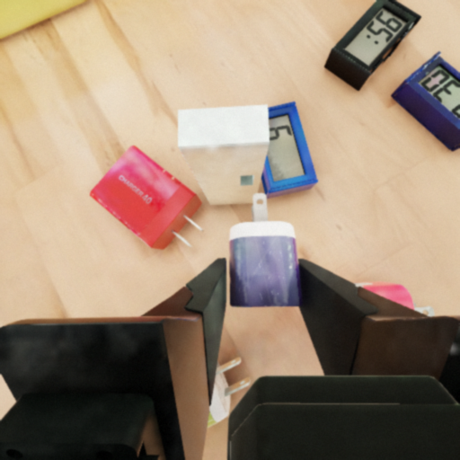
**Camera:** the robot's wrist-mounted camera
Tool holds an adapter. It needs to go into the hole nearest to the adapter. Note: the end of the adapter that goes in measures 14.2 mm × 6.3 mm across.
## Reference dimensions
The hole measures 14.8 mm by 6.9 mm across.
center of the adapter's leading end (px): [258, 199]
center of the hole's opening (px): [246, 180]
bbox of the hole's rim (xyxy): [240, 175, 254, 185]
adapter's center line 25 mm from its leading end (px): [261, 247]
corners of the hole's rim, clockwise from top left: [240, 175], [254, 175], [252, 185], [240, 185]
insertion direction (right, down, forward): [-0.03, -0.99, 0.14]
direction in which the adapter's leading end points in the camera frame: [-0.01, -0.95, 0.30]
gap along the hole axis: 10.9 mm
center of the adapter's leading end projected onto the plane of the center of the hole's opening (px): [257, 178]
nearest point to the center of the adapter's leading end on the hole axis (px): [247, 200]
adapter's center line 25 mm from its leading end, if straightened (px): [260, 248]

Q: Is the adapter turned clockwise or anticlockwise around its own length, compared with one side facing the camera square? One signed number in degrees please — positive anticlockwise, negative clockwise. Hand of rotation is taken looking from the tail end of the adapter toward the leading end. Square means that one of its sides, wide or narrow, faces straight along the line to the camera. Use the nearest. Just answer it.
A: -6

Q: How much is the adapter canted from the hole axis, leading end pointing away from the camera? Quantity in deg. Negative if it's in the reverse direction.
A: 10

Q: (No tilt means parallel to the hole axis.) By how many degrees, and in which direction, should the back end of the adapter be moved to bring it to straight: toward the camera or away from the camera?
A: 10°, away from the camera

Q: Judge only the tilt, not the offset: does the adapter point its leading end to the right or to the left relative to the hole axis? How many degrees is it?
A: 0°

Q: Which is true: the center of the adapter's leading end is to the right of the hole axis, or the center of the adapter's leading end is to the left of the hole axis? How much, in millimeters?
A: right, 5.4 mm
